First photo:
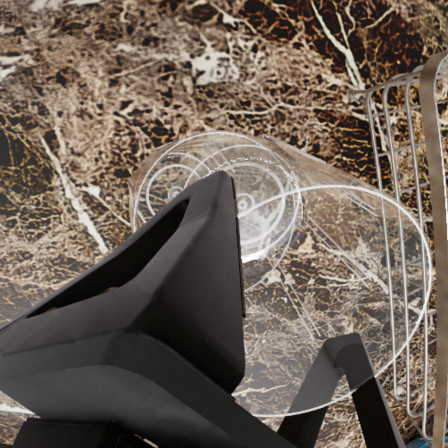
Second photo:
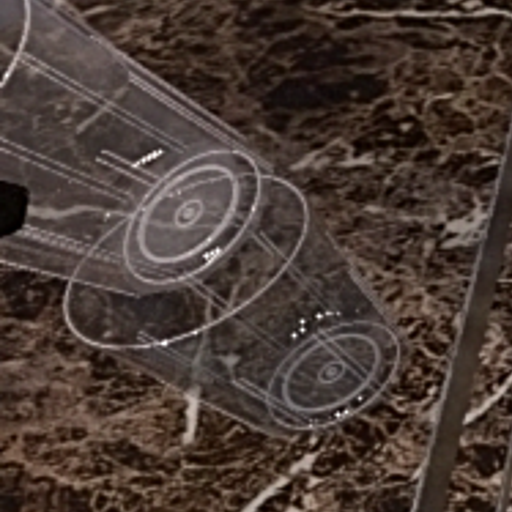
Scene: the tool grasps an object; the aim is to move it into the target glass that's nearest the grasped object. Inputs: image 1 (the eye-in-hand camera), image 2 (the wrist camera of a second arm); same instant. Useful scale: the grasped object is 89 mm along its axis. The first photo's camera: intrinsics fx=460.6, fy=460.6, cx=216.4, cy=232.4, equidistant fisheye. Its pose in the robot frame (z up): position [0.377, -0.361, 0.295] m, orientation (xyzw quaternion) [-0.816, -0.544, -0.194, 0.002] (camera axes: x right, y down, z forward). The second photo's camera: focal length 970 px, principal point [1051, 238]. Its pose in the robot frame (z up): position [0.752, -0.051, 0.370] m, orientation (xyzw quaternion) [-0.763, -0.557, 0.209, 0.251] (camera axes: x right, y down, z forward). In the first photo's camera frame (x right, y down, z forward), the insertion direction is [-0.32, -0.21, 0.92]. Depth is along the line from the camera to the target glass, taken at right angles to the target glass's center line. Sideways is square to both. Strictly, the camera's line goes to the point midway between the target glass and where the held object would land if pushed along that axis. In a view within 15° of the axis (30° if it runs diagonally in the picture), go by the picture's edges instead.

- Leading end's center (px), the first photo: [241, 203]
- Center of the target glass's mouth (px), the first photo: [219, 218]
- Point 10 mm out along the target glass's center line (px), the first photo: [226, 222]
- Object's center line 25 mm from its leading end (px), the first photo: [255, 226]
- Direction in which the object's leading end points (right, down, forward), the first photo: [-0.18, -0.43, 0.88]
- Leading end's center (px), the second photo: [193, 215]
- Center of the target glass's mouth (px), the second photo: [189, 255]
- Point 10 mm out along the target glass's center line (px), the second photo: [169, 239]
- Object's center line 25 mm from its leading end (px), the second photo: [124, 183]
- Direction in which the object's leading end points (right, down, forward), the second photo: [0.19, 0.42, 0.89]
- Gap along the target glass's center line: 13 mm
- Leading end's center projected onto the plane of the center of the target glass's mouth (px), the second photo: [219, 237]
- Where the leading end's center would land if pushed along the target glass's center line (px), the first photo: [231, 199]
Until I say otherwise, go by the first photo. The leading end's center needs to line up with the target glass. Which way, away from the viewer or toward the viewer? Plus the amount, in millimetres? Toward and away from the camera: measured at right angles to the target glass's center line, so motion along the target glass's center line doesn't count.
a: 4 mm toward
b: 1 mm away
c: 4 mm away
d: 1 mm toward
d
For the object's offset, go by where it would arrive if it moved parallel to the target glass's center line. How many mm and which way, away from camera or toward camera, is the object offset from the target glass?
1 mm away from the camera.
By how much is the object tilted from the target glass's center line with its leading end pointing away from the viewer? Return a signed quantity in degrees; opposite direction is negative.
1
